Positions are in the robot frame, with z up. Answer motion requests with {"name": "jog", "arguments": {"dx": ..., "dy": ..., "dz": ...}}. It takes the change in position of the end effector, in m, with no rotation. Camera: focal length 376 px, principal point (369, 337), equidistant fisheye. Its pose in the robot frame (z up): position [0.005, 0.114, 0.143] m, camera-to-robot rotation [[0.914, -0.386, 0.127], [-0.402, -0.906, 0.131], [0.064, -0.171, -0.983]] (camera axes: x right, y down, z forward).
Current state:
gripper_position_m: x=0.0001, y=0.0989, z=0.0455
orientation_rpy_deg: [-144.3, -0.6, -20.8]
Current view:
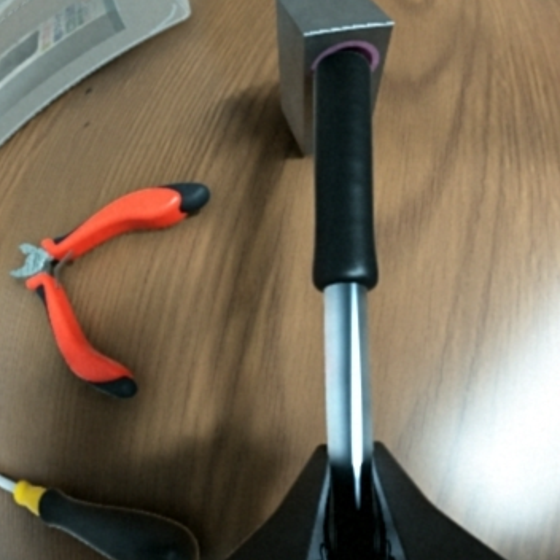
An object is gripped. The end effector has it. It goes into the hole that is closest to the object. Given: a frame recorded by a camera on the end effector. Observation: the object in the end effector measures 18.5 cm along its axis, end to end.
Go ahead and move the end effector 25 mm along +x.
{"name": "jog", "arguments": {"dx": 0.0250, "dy": 0.0000, "dz": 0.0000}}
